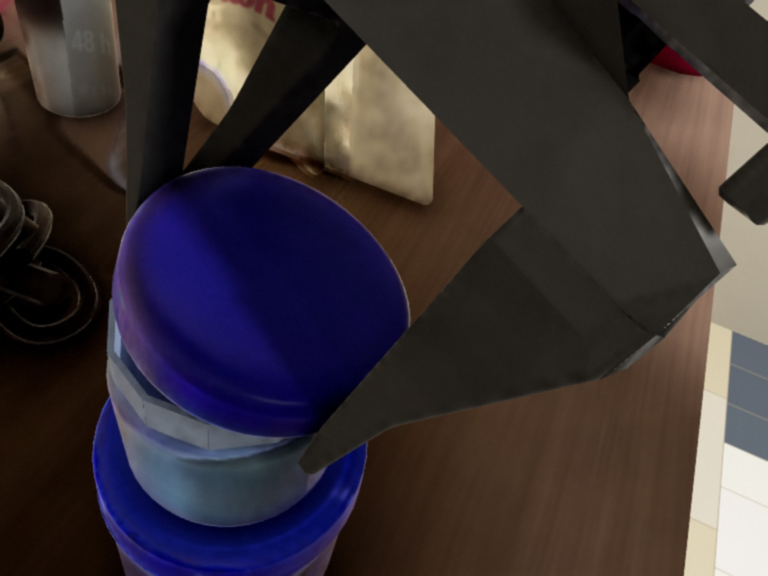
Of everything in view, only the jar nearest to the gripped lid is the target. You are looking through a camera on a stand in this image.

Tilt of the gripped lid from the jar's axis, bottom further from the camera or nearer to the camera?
further

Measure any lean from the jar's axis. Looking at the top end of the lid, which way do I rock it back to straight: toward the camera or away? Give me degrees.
Away from the camera, 3.7°

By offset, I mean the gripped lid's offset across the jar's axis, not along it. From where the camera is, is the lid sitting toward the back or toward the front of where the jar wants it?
front

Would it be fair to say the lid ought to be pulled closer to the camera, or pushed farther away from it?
pushed

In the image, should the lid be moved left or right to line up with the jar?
Left

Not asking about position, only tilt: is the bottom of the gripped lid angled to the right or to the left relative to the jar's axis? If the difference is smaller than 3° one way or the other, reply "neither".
left

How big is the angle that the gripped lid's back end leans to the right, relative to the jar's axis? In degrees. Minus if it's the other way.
14.3

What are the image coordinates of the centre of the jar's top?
(234, 318)

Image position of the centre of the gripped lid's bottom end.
(261, 312)

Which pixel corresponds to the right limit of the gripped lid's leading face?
(387, 334)

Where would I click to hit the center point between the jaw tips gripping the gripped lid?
(231, 342)

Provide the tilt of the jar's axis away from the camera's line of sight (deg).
39.1°

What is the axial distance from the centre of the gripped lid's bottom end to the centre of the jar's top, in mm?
8.4 mm

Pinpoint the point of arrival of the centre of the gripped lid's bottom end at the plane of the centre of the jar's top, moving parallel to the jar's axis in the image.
(259, 337)
